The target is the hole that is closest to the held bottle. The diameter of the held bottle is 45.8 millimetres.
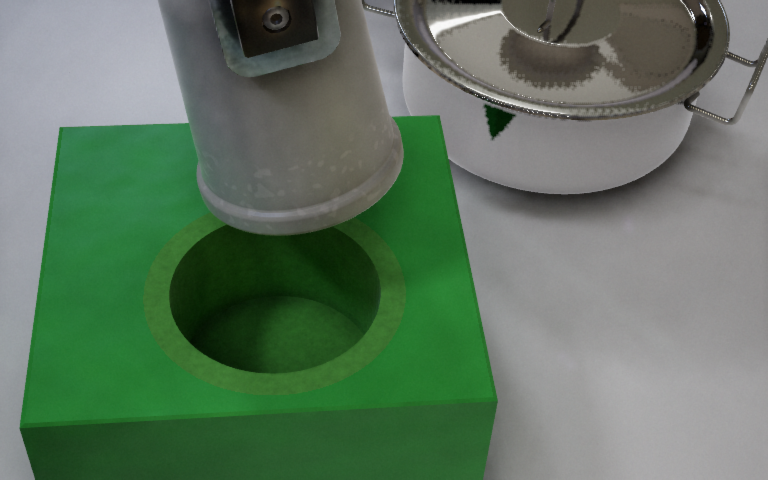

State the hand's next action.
Tilt the held bottle's top 11 degrees right and 6 degrees towards the camera, pivoting on its leading end. Move the held bottle 6.5 mm left and 18.2 mm towards the camera. Then slide it straight in.
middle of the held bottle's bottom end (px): [302, 170]
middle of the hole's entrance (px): [275, 289]
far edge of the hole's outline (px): [275, 215]
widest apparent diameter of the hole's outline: 211 px
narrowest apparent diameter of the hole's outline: 158 px
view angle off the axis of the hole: 41 degrees
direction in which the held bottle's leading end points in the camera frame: [0.15, 0.75, 0.64]
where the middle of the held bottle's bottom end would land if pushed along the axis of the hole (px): [302, 230]
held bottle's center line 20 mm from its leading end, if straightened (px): [302, 100]
